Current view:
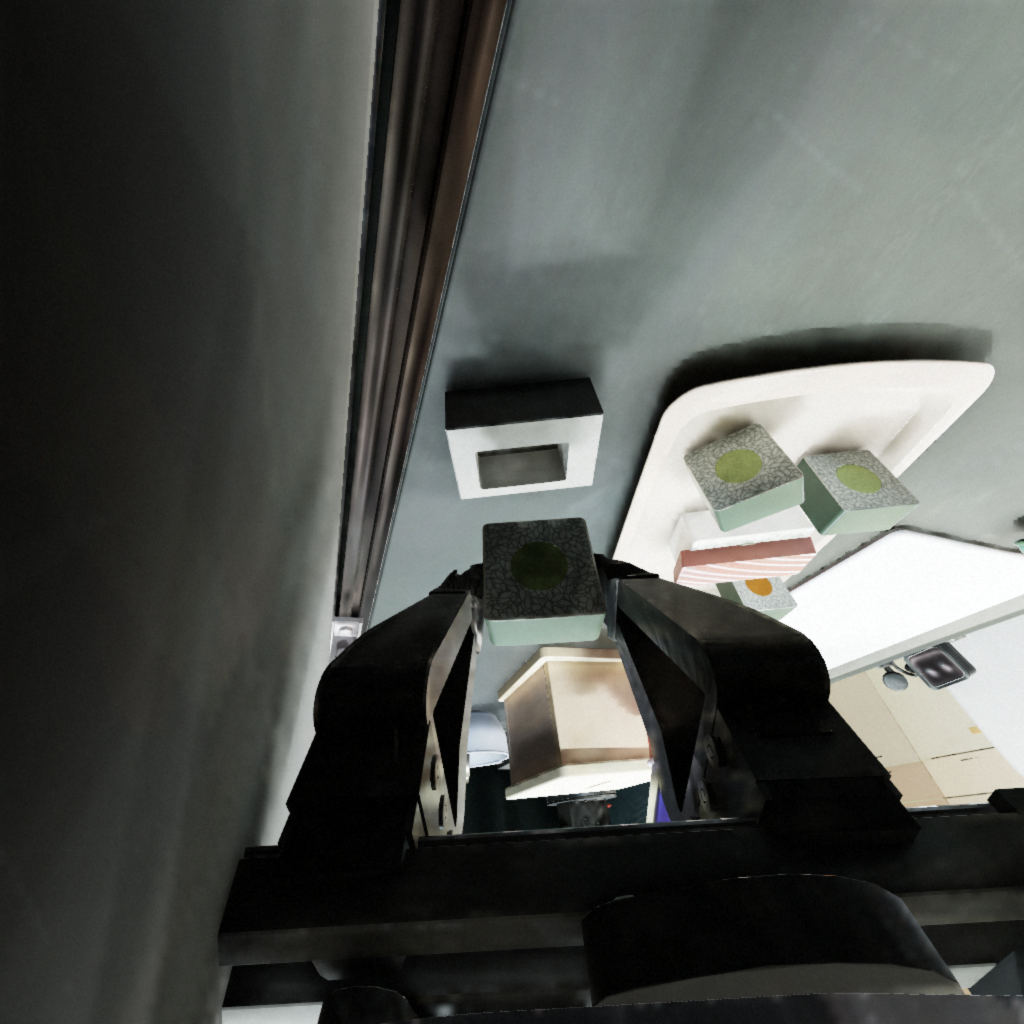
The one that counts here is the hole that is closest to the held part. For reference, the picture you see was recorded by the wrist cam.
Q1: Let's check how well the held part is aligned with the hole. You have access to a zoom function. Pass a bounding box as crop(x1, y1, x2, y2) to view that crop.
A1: crop(410, 380, 720, 690)
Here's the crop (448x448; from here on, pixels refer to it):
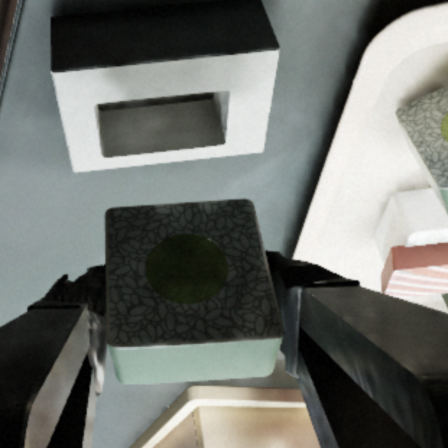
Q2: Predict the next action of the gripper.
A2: Swing the held part's back end 3.6 deg right, pivoting on its leading end. Shift the held part 2 mm towards the camera. Then guide it straight in.
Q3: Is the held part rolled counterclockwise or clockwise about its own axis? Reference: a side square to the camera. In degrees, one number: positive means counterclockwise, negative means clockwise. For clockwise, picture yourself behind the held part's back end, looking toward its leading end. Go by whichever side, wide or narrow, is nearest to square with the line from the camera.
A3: -2.3
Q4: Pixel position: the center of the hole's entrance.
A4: (163, 125)
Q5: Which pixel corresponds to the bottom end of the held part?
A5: (179, 224)
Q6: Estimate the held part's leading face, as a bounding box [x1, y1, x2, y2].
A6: [104, 196, 252, 250]
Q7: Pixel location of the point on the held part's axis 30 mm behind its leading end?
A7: (189, 332)
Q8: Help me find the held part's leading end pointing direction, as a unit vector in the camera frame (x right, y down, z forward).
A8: [-0.04, -0.79, 0.62]
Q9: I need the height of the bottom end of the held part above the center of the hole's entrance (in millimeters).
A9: 34 mm
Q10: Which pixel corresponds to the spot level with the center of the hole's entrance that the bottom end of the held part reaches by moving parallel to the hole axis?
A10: (163, 131)
